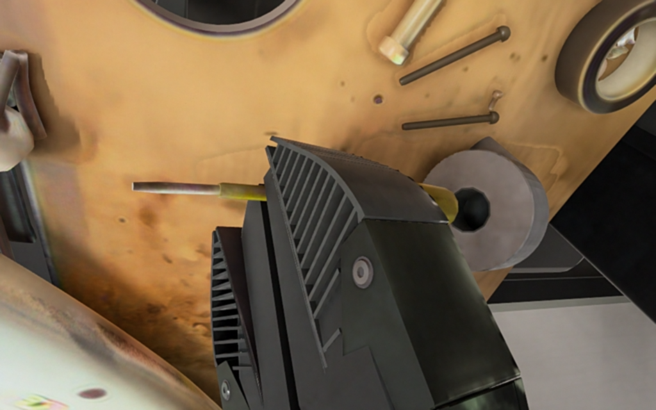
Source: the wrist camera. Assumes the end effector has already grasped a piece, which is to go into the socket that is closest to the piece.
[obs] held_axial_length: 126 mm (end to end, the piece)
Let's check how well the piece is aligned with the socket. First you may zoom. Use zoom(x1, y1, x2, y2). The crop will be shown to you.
zoom(400, 170, 530, 300)
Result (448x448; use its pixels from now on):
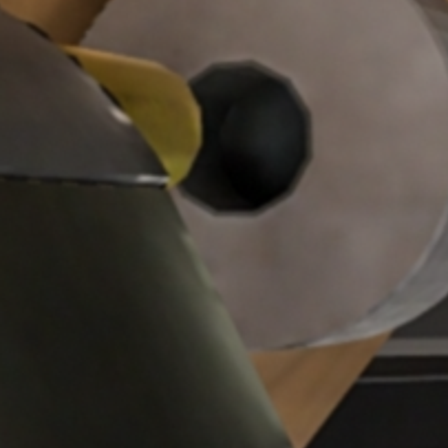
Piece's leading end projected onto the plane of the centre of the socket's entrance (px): (244, 142)
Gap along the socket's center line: 27.7 mm
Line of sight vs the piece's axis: 36°
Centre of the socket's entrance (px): (234, 138)
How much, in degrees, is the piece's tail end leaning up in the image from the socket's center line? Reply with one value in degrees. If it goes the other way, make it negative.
-1
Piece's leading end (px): (147, 130)
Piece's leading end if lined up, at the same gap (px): (136, 127)
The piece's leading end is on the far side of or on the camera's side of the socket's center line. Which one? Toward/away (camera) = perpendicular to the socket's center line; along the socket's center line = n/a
Camera's side
